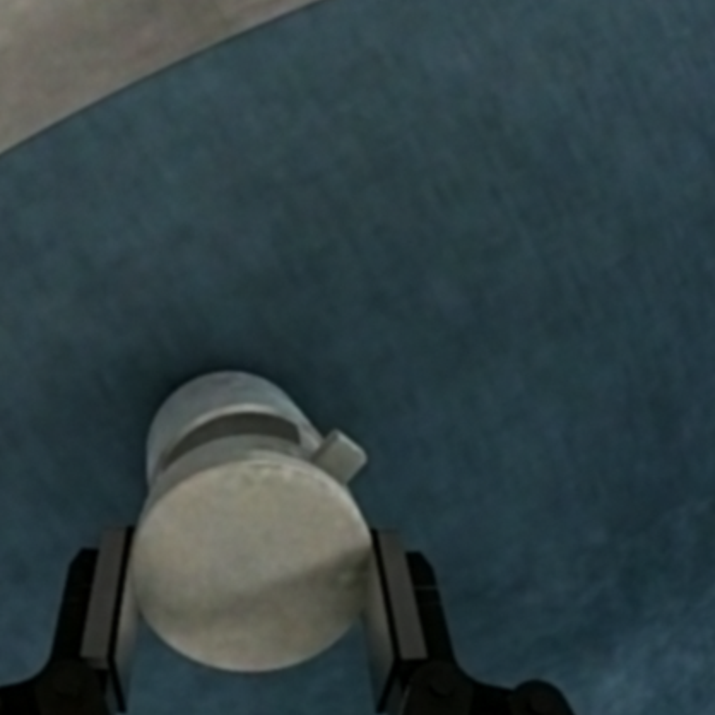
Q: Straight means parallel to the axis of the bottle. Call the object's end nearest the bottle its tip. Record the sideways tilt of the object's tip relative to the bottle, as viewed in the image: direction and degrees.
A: Right, 7.4°

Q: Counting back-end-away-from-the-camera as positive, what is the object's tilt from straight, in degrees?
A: 2.5 degrees

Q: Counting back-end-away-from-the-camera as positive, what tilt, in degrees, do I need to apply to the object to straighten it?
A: -2.5 degrees

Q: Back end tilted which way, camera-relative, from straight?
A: Away from the camera.

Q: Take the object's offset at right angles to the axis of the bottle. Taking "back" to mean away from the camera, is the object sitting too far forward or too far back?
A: too far back

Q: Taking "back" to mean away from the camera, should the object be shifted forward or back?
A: forward

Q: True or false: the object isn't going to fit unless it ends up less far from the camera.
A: True
